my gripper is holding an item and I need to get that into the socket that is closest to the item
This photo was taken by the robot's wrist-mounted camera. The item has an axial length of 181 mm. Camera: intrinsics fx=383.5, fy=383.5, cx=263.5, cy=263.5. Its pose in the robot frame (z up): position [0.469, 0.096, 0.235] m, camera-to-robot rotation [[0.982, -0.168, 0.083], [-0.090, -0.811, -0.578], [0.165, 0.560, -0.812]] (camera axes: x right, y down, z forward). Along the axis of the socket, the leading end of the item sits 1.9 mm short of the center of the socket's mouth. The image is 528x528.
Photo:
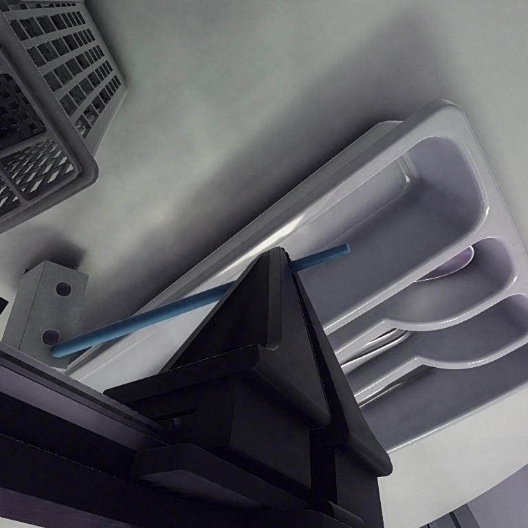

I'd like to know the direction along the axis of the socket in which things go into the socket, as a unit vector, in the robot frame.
[-0.75, -0.50, -0.43]
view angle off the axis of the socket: 25°
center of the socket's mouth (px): (50, 337)
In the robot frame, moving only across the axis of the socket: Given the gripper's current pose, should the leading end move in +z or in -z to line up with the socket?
-z
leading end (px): (56, 351)
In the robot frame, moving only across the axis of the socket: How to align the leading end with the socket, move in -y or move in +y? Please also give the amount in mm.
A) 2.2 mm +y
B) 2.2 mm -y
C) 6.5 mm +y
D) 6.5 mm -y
C
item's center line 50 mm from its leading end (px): (110, 331)
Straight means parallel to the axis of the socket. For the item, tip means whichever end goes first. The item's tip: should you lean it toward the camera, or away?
away
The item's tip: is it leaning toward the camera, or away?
toward
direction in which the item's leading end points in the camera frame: [-0.82, 0.31, 0.48]
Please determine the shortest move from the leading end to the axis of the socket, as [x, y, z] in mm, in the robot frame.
[-1.2, 6.5, -5.4]
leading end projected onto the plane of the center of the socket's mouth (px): (54, 351)
